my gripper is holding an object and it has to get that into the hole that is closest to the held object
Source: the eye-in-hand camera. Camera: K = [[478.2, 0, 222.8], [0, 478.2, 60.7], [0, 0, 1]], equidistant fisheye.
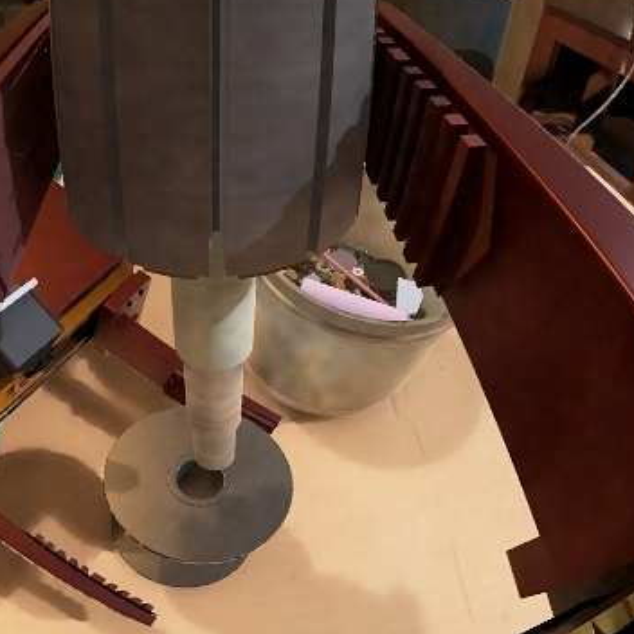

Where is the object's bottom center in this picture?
(214, 456)
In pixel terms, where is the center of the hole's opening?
(200, 478)
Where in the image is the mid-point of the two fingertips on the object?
(212, 63)
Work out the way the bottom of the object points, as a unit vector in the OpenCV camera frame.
[-0.01, 0.98, 0.21]
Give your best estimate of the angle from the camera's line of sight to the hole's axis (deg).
21 degrees
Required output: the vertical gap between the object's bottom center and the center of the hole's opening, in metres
0.0240 m
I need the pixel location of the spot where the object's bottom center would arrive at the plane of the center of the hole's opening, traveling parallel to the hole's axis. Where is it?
(204, 485)
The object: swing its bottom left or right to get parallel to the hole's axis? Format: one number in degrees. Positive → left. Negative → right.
+9
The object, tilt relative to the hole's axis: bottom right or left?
Right
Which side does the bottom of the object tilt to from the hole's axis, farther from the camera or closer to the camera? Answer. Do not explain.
Closer
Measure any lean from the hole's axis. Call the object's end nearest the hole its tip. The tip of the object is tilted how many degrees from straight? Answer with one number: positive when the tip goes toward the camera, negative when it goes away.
+5°
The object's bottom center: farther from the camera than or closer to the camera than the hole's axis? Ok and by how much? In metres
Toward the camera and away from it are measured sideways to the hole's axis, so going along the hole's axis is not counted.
Closer, 0.0017 m
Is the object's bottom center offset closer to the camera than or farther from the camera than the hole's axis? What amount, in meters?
Closer, 0.0017 m
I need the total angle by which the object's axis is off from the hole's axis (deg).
10 degrees
